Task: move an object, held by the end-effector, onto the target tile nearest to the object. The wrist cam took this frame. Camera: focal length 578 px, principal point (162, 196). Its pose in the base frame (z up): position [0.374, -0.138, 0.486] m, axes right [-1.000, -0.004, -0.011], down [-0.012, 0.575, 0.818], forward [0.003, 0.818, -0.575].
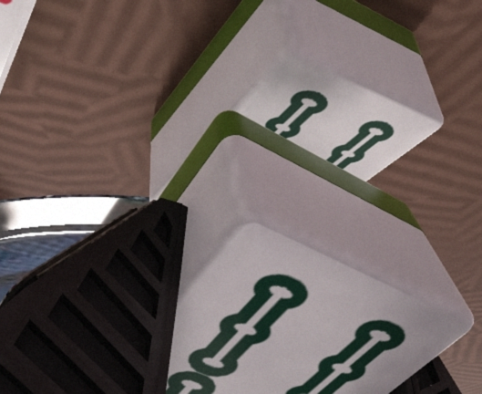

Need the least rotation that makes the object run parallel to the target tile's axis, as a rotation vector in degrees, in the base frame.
[-19, 1, 0]

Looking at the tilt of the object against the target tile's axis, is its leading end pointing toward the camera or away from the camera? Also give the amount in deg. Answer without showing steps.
Away, 19°

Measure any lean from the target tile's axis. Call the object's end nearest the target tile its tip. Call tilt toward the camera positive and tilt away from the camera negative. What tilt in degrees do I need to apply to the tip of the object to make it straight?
+19°

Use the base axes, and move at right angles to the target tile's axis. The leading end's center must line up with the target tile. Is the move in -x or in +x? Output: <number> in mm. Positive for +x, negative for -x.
-12.1

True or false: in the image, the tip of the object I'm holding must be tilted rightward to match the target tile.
True

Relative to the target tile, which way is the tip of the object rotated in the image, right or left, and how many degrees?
Left, 5 degrees

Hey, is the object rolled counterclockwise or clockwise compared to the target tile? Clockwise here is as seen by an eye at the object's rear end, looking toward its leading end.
Clockwise

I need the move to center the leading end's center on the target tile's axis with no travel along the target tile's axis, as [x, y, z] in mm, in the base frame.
[-12.1, 2.9, 0.0]

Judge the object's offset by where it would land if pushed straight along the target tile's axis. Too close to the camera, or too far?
Too close.
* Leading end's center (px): (229, 264)
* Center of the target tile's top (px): (283, 170)
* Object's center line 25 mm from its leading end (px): (250, 390)
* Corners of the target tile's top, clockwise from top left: (290, 47), (452, 124), (278, 248), (144, 207)
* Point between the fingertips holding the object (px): (240, 298)
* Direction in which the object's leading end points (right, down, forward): [-0.02, -0.58, 0.81]
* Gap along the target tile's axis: 22.7 mm
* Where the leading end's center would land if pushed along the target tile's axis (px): (222, 160)
